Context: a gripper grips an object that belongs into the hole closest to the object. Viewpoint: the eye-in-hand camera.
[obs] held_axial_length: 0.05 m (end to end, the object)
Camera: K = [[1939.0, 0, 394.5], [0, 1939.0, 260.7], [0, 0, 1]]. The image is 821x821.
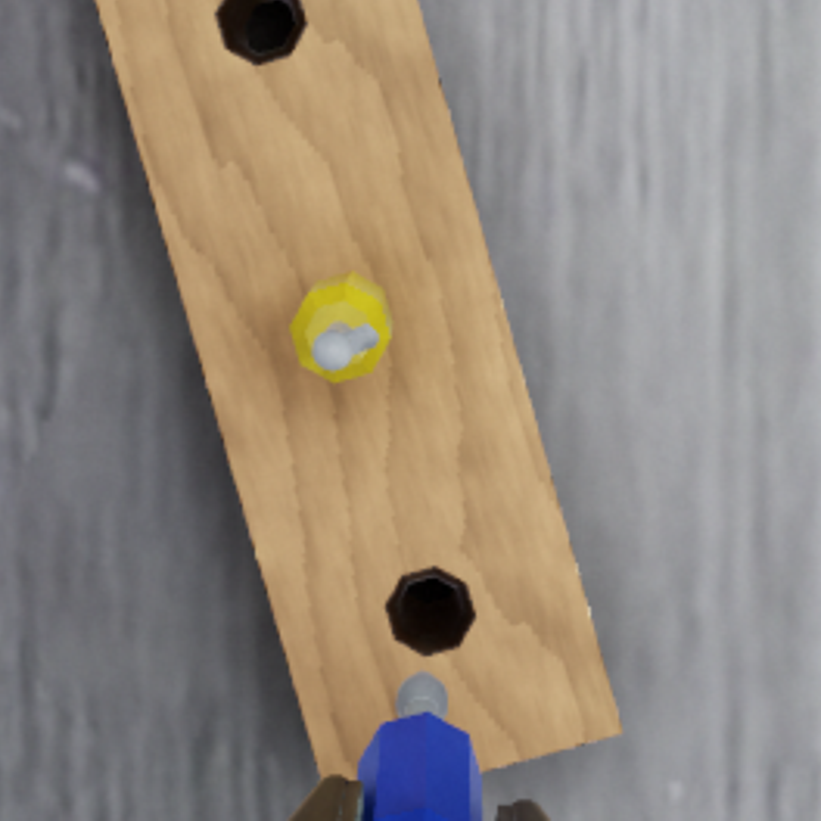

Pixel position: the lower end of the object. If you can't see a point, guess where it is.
(422, 678)
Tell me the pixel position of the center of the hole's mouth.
(430, 611)
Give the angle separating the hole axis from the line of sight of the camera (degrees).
14°
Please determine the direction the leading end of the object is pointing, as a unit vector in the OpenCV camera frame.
[0.03, -0.20, 0.98]
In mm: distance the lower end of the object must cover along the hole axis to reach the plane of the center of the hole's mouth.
Hard to tell from nearly end-on: probably 16 to 38 mm. A look from the side would help.
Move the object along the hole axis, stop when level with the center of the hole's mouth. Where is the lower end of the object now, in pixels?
(422, 592)
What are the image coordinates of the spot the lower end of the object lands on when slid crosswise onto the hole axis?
(432, 702)
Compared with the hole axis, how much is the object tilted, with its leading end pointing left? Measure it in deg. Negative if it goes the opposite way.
-1
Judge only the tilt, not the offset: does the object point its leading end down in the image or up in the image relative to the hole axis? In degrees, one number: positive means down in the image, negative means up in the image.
-8
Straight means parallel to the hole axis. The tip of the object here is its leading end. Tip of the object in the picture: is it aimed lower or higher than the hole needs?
higher
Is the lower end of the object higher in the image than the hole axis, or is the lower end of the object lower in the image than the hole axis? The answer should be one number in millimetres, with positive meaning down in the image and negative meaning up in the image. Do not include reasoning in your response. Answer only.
-2
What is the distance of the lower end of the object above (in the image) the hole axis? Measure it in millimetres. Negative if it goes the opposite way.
2
